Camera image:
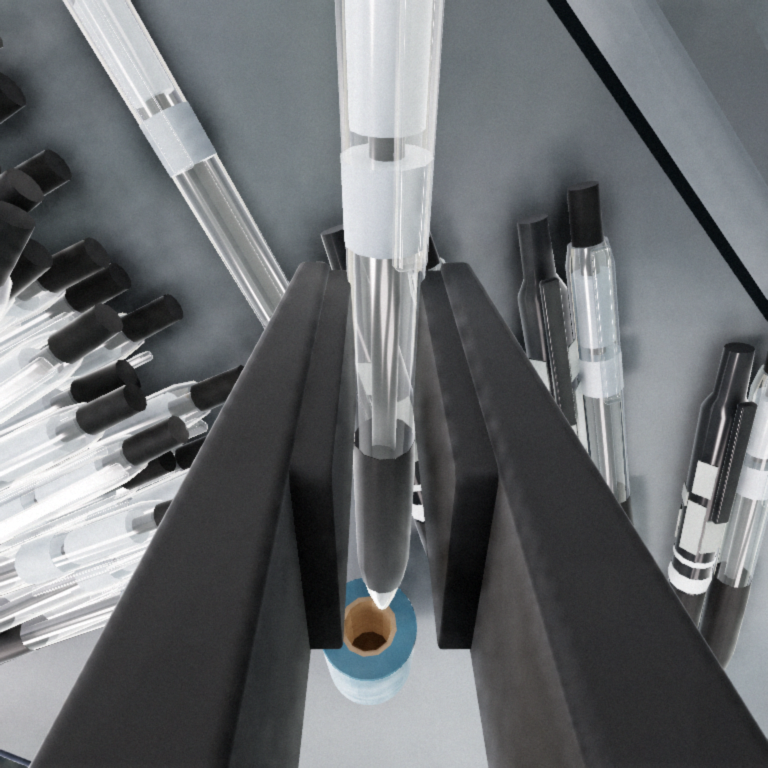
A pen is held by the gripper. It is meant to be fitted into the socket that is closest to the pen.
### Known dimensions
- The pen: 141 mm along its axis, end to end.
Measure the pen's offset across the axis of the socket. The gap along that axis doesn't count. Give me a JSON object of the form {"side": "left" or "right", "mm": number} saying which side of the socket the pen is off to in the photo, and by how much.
{"side": "right", "mm": 4}

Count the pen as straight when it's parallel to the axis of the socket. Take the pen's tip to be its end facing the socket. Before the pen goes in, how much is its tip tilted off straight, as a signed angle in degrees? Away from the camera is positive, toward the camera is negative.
-10°

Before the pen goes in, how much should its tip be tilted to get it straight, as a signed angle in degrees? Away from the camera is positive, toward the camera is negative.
+10°

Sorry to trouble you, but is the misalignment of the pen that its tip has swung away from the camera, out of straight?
No
